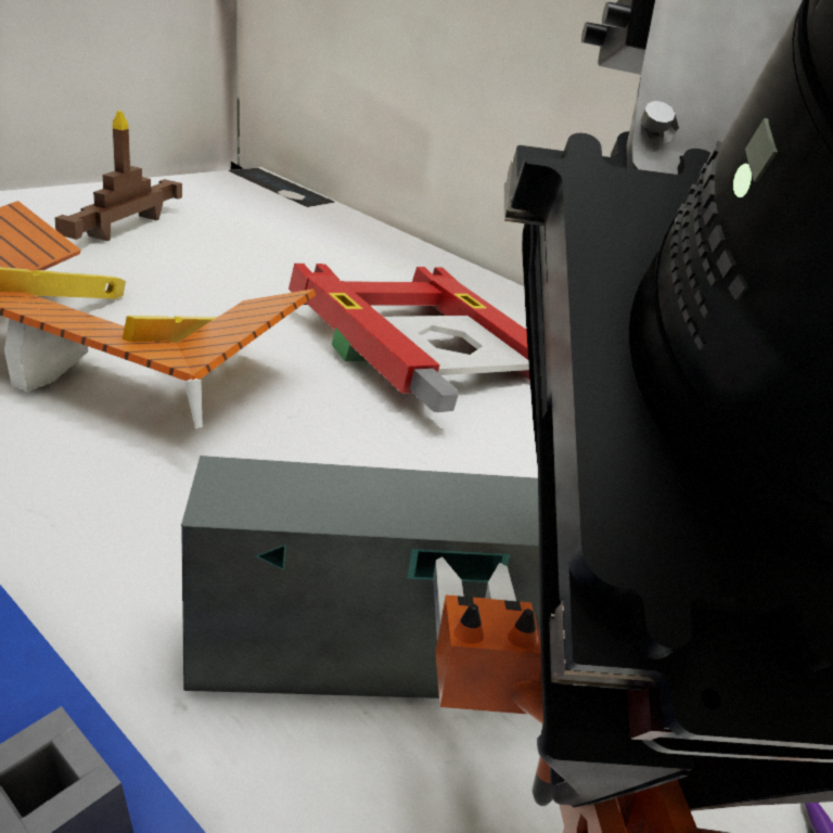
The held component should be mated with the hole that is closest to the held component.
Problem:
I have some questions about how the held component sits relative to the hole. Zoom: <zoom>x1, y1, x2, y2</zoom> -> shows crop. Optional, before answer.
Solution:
<zoom>320, 480, 620, 780</zoom>
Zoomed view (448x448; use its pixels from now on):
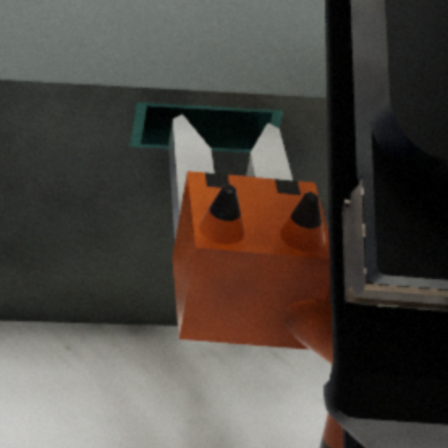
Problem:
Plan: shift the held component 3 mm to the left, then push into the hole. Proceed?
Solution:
No. Swing the held component's back end 8° further from the camera, pivoting on its leading end. Then make that move, and slide it straight in.
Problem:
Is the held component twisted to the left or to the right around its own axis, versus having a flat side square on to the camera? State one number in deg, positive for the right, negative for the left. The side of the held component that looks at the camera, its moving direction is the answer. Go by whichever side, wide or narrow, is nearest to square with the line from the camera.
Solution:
17
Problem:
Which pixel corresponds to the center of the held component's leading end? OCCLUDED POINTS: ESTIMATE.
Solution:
(222, 131)
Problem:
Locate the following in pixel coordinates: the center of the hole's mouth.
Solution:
(206, 128)
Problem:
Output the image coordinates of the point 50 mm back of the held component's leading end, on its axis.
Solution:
(251, 306)
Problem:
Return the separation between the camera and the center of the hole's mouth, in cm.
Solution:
24.8 cm
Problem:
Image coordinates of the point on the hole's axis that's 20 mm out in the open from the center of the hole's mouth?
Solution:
(219, 200)
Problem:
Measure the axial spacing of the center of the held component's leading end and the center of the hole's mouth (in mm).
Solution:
1 mm
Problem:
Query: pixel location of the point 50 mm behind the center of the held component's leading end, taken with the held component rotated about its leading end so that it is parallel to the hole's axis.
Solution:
(263, 337)
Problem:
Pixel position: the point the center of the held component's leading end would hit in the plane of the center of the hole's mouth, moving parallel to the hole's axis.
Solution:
(222, 127)
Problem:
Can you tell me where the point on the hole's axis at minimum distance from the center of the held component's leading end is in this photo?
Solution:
(207, 132)
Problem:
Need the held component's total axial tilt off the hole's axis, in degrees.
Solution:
8°
